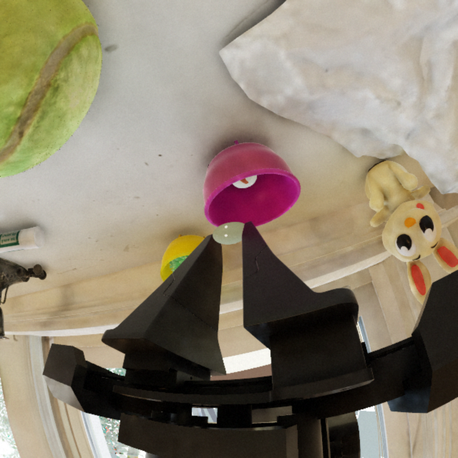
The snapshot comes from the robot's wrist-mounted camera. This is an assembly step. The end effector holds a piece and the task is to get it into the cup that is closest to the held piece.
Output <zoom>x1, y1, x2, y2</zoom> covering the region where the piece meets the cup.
<zoom>70, 110, 290, 330</zoom>
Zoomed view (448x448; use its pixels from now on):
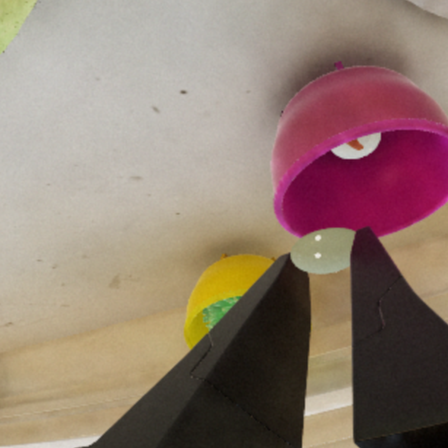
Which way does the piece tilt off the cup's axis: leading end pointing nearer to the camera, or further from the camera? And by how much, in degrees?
nearer, 2 deg
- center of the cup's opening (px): (376, 194)
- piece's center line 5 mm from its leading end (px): (329, 257)
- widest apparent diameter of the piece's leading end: 71 px
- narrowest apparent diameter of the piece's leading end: 29 px
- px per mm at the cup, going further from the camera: 1.8
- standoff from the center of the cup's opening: 11.1 mm
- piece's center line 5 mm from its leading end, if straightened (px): (330, 257)
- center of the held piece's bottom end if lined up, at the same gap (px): (387, 227)
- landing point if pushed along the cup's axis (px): (316, 206)
